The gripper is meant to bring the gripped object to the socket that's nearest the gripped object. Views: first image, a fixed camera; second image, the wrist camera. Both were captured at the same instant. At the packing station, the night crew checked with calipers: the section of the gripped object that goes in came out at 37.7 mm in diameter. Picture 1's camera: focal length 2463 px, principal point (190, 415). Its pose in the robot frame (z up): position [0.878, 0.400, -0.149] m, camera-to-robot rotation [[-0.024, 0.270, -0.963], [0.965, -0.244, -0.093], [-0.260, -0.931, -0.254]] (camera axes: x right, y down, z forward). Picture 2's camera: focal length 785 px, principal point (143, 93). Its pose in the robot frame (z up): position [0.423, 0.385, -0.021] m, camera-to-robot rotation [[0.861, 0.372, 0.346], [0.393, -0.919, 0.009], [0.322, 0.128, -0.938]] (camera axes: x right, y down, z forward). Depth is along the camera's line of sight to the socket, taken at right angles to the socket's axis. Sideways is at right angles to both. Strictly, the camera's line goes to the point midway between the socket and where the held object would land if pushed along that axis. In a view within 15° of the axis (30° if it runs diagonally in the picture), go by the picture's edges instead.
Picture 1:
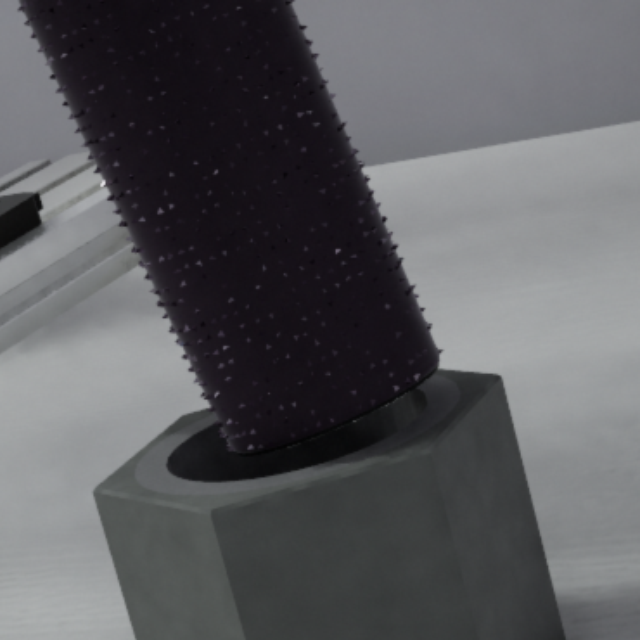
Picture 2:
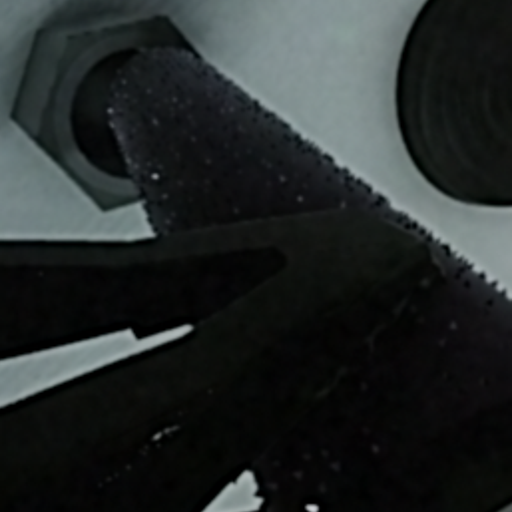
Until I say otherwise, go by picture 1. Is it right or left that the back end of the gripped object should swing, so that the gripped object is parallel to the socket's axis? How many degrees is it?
Right, 9°
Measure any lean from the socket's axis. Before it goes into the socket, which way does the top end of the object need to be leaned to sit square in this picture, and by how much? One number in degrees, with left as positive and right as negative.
-9°
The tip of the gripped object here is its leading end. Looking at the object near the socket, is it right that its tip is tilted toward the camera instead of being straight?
Yes
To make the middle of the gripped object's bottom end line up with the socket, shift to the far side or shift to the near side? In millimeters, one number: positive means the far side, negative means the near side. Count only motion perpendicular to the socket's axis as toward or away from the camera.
+6
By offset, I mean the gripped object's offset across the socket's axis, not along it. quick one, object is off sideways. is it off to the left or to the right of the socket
to the right
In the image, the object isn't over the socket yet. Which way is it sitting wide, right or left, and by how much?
Right, 7 mm
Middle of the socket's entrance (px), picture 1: (296, 430)
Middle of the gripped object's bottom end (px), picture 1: (338, 409)
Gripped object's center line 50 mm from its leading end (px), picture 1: (204, 109)
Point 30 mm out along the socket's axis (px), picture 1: (247, 248)
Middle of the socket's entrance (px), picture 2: (135, 114)
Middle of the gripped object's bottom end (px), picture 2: (162, 100)
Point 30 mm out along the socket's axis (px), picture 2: (168, 130)
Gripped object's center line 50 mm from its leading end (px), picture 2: (199, 149)
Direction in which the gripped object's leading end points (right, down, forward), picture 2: [-0.16, -0.24, 0.96]
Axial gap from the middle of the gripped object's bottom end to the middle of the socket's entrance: 3 mm
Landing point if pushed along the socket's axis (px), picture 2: (159, 99)
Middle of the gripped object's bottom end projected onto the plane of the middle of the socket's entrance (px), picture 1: (343, 429)
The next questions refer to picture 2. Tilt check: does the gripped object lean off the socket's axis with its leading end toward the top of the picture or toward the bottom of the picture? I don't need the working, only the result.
Up
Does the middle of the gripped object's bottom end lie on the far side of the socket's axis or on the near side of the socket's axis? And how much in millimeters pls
Far side, 5 mm
